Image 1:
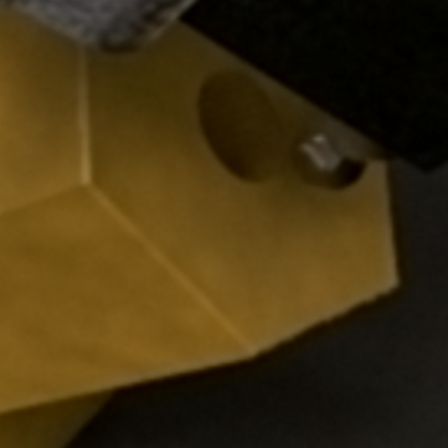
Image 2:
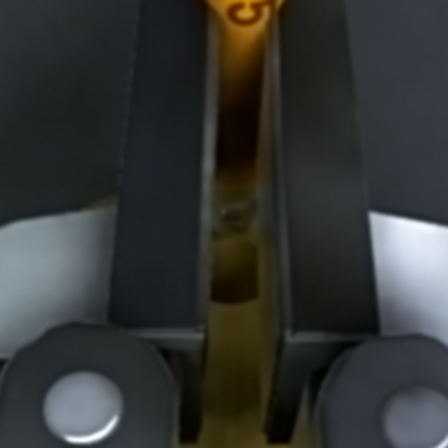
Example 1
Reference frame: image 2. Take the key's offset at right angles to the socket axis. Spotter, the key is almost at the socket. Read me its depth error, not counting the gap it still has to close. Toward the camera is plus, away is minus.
-6.2 mm

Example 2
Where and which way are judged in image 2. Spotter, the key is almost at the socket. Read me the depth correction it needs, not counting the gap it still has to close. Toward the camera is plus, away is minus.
+6.2 mm

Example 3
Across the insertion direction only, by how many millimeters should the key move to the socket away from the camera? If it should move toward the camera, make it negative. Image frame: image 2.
-6.2 mm

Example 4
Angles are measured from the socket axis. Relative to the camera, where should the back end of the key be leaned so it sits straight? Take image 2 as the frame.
Away from the camera

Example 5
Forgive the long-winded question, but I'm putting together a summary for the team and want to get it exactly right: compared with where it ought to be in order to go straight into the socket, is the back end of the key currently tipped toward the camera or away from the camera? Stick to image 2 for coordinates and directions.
Toward

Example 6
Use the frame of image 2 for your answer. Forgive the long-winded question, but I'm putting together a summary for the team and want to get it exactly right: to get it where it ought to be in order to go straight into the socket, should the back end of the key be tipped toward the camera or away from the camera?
Away
